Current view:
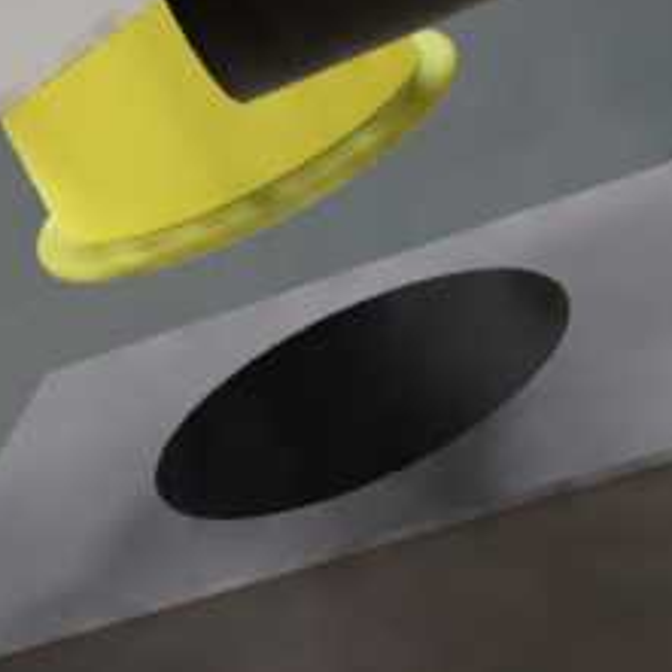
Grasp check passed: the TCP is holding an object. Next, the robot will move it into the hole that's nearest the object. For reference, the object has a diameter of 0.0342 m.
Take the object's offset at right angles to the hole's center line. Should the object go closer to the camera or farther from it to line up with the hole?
Farther
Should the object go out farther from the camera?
Yes
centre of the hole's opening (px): (358, 388)
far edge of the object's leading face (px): (224, 109)
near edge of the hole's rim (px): (399, 470)
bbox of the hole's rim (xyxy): [155, 268, 568, 519]
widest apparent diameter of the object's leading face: 465 px
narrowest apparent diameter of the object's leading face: 128 px
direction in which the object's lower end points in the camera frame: [0.45, 0.82, 0.36]
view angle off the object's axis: 74°
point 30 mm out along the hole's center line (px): (191, 48)
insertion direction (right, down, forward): [0.43, 0.82, 0.38]
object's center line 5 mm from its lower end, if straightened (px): (221, 102)
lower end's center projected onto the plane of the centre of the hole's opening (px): (366, 399)
